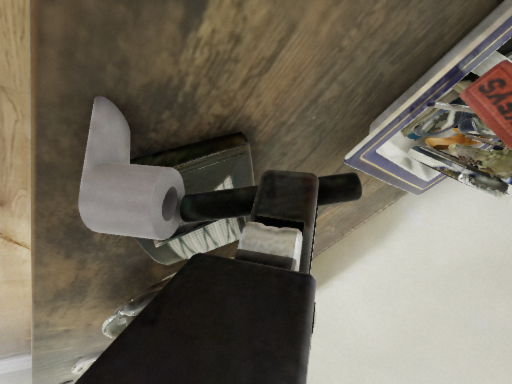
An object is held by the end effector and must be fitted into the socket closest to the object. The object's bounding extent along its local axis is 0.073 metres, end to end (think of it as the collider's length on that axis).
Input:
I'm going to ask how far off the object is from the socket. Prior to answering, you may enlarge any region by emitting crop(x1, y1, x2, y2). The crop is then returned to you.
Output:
crop(160, 130, 310, 280)
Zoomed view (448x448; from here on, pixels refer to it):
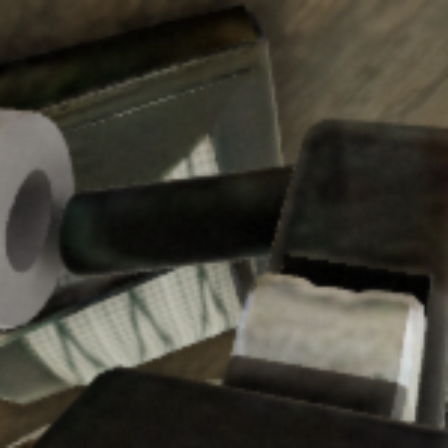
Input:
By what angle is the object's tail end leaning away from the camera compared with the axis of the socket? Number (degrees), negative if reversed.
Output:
-3
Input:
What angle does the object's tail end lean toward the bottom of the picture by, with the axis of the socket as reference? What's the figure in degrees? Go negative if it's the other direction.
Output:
-13
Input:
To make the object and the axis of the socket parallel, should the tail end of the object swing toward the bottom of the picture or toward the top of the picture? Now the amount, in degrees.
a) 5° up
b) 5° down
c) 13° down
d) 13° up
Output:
c
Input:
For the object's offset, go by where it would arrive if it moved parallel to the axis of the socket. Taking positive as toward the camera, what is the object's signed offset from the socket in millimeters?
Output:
-9.0 mm
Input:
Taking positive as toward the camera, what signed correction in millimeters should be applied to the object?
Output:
+9.0 mm
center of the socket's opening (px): (30, 220)
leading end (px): (69, 235)
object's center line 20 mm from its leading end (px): (203, 218)
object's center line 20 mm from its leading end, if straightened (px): (205, 250)
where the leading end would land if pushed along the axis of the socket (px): (57, 234)
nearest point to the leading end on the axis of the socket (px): (44, 221)
